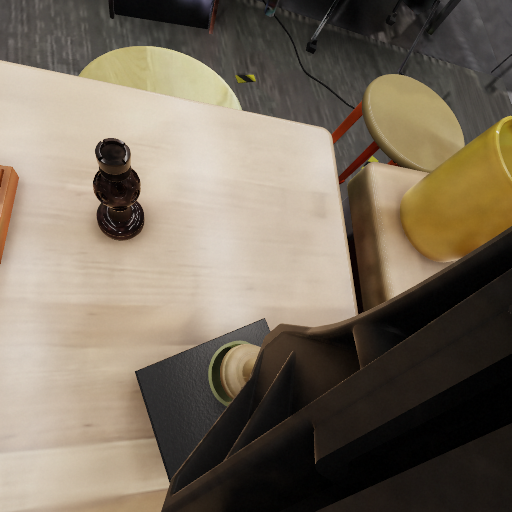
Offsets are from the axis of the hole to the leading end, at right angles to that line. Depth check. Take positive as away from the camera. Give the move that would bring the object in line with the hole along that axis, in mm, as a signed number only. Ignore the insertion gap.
-1.6
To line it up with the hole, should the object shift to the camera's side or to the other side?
the camera's side
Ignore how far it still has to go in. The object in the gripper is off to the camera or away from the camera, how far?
Away from the camera, 1.6 mm.
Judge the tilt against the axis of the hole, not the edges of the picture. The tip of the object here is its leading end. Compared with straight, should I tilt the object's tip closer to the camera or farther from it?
Farther from the camera.
